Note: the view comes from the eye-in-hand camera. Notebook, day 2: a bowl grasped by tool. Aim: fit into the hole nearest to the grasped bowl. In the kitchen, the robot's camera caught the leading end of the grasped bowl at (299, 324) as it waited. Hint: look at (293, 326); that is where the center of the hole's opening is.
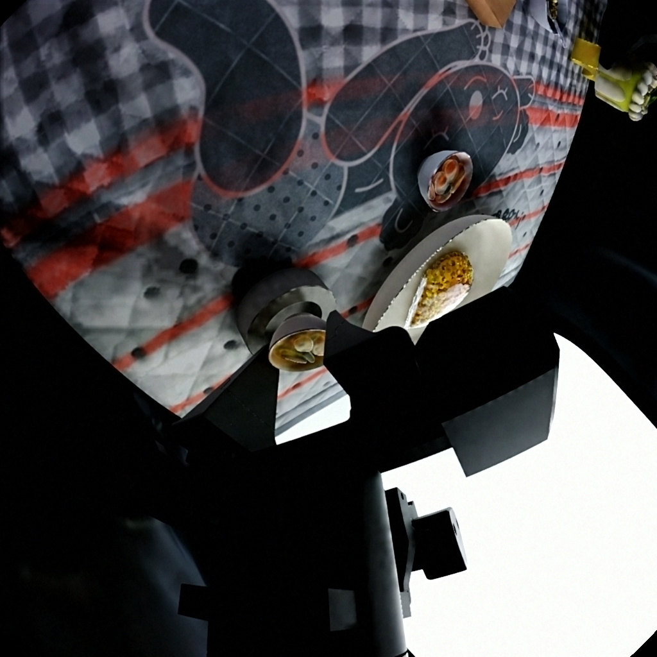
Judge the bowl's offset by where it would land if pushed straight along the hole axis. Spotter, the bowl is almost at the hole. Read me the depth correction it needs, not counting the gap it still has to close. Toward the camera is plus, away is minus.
-5.1 mm
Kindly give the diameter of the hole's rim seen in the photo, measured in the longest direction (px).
65 px
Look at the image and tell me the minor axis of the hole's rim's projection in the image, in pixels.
38 px
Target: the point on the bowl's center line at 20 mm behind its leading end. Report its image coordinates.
(305, 352)
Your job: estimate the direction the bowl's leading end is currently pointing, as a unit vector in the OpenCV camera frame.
[-0.22, -0.79, 0.58]
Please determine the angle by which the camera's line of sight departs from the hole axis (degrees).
55°
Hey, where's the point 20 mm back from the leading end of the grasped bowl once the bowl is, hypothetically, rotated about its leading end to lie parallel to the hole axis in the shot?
(316, 348)
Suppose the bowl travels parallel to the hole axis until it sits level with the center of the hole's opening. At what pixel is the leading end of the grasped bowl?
(296, 319)
